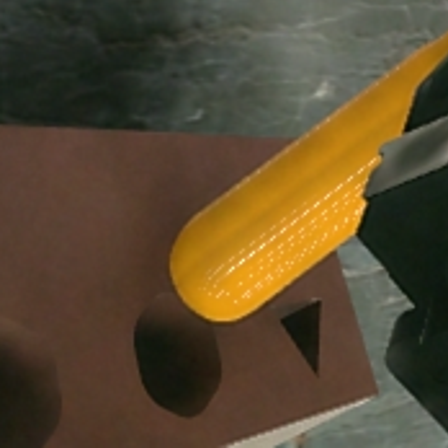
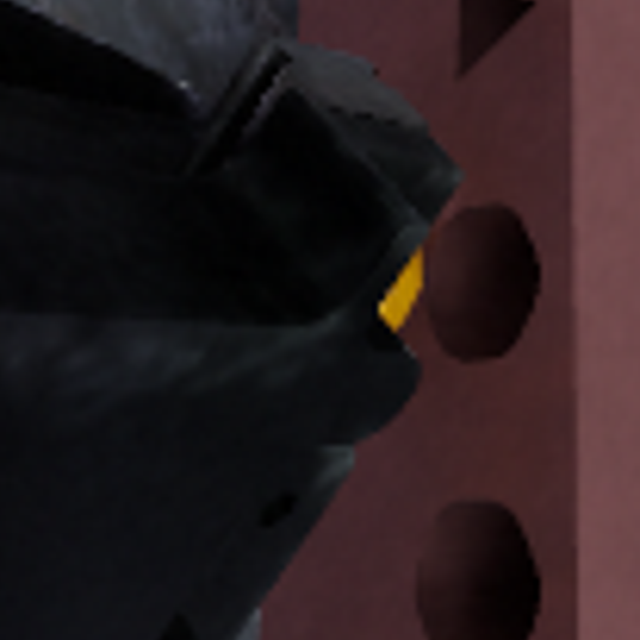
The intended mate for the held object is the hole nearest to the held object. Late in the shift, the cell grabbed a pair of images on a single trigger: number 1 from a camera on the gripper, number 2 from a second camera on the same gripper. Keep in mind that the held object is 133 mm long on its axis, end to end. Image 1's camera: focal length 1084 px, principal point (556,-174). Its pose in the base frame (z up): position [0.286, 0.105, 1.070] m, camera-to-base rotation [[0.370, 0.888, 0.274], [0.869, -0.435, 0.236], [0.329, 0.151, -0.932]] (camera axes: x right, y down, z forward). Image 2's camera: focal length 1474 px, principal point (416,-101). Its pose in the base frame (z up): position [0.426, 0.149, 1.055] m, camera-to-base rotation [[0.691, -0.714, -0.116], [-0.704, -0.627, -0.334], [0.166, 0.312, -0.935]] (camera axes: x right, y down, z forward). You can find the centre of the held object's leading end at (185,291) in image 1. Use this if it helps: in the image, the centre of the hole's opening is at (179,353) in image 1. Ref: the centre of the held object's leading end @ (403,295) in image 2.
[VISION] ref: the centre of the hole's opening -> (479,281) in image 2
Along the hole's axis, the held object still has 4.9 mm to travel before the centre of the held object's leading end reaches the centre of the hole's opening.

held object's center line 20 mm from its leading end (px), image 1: (295,208)
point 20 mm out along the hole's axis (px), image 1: (283,299)
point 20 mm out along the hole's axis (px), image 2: (354,255)
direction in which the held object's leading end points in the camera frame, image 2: [0.81, 0.47, 0.36]
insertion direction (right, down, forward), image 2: [0.70, 0.30, 0.65]
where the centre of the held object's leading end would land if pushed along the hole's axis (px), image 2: (432,301)
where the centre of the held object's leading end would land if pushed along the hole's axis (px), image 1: (160,304)
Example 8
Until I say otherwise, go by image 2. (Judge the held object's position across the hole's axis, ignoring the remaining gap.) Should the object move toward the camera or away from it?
toward
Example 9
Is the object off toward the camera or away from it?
away
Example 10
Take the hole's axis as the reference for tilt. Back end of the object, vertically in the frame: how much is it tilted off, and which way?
12°, up
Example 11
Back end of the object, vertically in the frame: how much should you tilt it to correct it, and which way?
12°, down
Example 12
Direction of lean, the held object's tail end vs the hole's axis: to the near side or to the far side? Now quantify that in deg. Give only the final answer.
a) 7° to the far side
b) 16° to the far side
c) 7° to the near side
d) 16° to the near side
b
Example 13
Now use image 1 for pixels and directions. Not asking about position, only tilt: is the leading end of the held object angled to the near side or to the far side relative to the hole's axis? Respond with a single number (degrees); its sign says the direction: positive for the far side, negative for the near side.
-18
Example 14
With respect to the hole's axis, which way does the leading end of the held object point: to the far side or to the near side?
near side
